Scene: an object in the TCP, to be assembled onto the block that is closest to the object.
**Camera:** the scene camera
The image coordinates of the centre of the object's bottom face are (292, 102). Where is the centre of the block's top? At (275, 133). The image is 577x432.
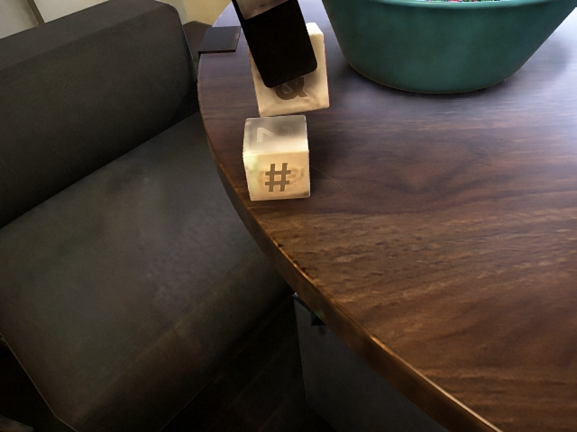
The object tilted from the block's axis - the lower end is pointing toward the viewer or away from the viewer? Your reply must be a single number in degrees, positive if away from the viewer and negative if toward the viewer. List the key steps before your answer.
If it were straight, the object would be seen about 59° from end-on
It's seen about 72° from end-on
Its tail end leans 72 - 59 = 13° away from the viewer, so its lower end points toward the viewer
Final answer: -13
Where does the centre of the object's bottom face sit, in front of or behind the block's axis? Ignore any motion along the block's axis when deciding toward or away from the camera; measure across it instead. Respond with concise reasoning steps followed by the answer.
Lower end at (292, 102), block at (275, 133)
Gap along the axis ≈ 13.1 mm
Pushed straight on, it lands at (294, 127)
Its miss has a component of 4.0 px away from the viewer
Scale that way ≈ 1.23 px/mm
Offset = 4.0 / 1.23 = 3.3 mm
Final answer: Behind
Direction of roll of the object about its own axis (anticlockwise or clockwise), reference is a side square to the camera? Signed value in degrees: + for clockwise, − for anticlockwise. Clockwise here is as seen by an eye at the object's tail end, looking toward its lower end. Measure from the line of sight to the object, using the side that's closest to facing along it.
-1
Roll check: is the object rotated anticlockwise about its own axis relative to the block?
Yes
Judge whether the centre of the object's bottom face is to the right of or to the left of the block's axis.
Right
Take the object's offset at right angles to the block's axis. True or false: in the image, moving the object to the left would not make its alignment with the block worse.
True
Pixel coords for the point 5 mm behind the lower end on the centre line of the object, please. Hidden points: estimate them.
(291, 91)
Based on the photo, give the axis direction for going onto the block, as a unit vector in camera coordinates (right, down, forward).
[0.06, 0.69, 0.72]
